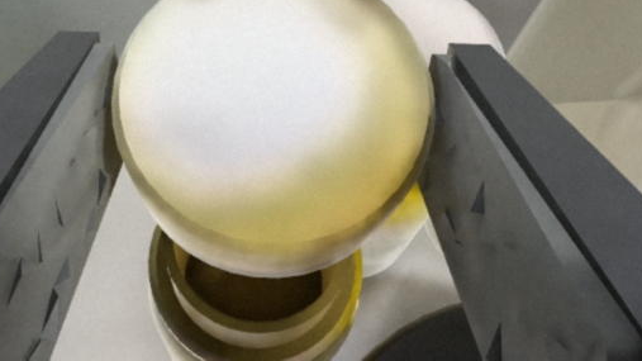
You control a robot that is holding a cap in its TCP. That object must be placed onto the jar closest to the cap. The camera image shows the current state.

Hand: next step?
Swing the cap's top 8.3 degrees away from the camera, pivoting on its leading end. Move the cap 0.49 cm towards the camera. Then slide it straight on.
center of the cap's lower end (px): (268, 136)
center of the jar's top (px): (258, 232)
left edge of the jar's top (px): (163, 221)
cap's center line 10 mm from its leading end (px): (271, 104)
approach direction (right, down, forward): [-0.01, 0.53, 0.85]
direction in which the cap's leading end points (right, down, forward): [0.00, 0.40, 0.92]
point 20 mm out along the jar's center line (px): (264, 172)
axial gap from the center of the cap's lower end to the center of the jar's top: 1.93 cm
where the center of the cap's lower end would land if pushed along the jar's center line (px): (261, 199)
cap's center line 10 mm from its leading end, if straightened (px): (273, 91)
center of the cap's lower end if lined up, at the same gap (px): (264, 175)
